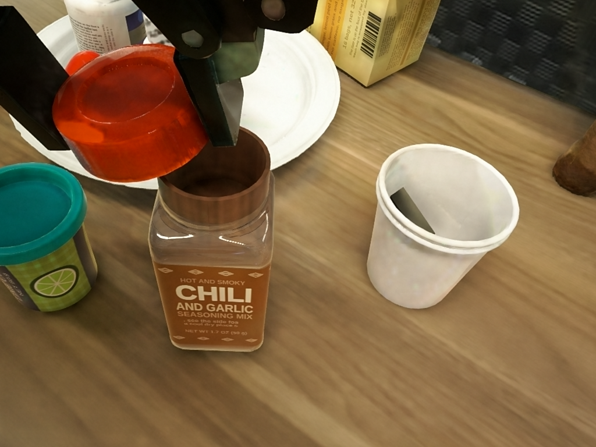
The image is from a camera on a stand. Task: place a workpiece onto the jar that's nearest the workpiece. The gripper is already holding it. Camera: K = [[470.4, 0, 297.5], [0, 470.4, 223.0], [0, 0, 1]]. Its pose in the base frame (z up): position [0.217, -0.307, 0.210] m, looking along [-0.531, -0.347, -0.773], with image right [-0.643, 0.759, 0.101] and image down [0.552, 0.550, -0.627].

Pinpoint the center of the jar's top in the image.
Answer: (213, 158)
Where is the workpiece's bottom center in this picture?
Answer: (146, 128)
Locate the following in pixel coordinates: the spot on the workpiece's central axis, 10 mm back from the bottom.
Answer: (133, 102)
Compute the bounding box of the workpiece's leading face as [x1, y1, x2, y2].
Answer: [75, 81, 216, 183]
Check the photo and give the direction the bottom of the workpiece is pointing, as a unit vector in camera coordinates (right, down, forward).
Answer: [0.12, 0.57, 0.81]
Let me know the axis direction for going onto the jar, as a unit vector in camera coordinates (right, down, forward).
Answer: [-0.10, 0.63, 0.77]
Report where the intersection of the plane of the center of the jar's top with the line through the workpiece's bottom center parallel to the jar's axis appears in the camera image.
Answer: (150, 148)
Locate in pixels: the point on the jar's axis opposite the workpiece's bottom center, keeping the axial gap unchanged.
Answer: (212, 137)
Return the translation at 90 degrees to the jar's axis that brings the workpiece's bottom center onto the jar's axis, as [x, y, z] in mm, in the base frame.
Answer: [-11.6, 17.1, 0.0]
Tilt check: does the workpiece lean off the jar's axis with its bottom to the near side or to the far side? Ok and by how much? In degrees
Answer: 1° to the far side
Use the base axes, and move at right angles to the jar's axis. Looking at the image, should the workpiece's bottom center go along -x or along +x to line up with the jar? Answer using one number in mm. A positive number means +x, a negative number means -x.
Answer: -11.6
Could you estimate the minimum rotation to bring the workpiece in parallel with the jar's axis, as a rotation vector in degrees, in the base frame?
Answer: [-7, -11, 0]
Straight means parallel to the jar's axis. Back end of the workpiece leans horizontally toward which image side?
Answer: Left
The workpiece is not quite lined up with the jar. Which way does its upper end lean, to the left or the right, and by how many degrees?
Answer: To the left, 13°
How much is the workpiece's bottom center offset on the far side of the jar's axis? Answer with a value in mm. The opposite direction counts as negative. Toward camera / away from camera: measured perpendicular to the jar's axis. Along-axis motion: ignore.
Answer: 6.8
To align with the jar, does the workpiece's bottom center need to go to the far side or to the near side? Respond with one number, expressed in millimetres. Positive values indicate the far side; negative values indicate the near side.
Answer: -6.8
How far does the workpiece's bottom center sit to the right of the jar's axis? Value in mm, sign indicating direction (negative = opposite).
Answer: -19.5
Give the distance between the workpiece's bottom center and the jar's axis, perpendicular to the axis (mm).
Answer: 20.6
